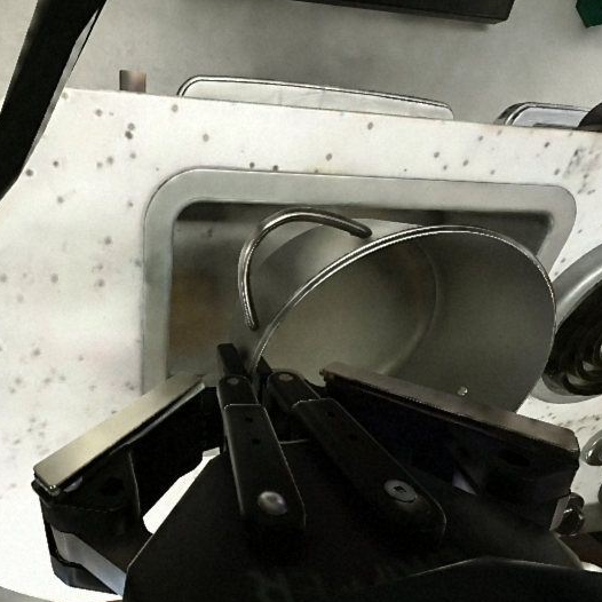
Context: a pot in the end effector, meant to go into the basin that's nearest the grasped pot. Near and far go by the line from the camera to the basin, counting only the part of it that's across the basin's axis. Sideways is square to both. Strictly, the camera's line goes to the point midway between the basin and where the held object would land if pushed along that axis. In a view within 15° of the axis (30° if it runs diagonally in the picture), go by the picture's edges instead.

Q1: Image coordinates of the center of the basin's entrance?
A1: (346, 339)

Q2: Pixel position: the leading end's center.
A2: (326, 321)

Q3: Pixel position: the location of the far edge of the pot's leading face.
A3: (380, 365)

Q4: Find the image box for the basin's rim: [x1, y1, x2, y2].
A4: [163, 200, 560, 447]

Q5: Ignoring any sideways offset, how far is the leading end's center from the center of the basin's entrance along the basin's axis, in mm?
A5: 8.5 mm

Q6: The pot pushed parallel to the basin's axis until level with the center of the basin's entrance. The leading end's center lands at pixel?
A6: (319, 315)

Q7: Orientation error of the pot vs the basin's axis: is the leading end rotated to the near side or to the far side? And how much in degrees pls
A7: 3.1 deg to the far side

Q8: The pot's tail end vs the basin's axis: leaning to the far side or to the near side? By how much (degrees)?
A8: 3.1 deg to the near side

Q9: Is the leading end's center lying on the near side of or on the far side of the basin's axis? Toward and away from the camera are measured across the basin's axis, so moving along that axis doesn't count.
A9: near side

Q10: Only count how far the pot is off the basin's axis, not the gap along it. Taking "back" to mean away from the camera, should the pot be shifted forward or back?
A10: back
